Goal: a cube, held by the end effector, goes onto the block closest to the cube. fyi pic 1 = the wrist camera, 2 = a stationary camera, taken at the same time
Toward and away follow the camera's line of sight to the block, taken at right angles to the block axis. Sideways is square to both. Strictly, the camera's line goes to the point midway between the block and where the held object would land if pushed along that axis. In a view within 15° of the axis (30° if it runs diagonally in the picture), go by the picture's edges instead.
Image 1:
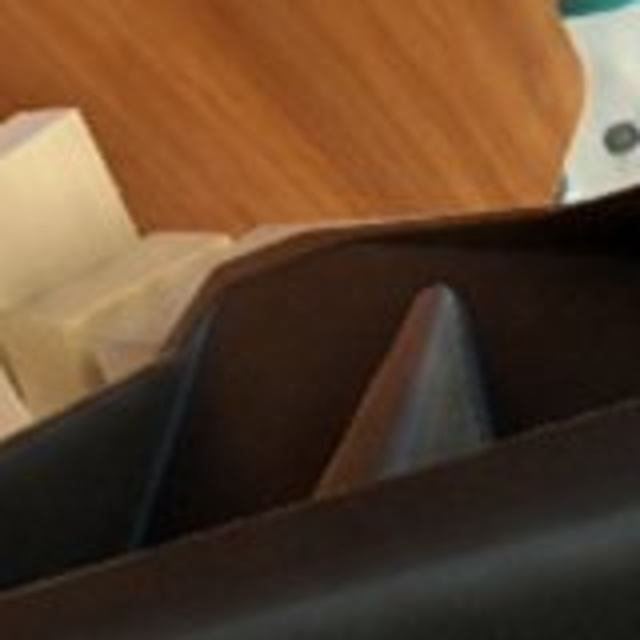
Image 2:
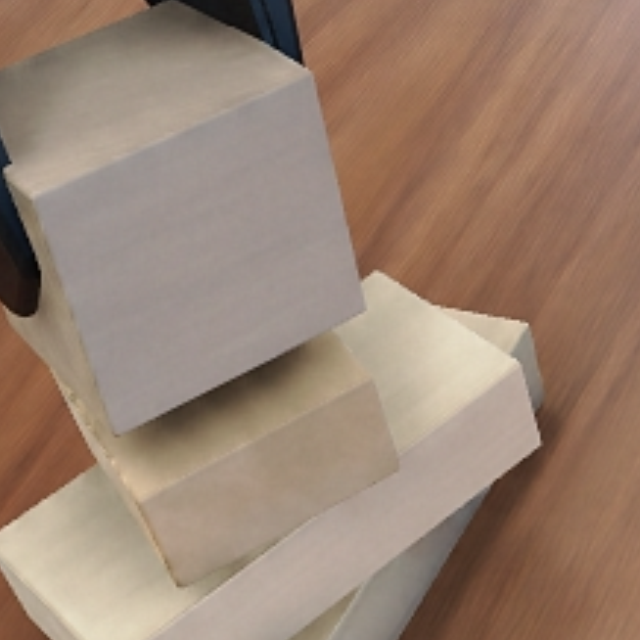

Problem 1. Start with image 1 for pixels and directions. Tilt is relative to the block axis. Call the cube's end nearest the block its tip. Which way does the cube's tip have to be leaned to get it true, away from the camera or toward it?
Toward

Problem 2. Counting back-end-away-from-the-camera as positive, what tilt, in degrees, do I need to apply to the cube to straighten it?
7 degrees

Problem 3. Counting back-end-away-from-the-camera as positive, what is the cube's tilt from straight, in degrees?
-7 degrees

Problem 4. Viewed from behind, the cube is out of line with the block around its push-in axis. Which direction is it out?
Counterclockwise
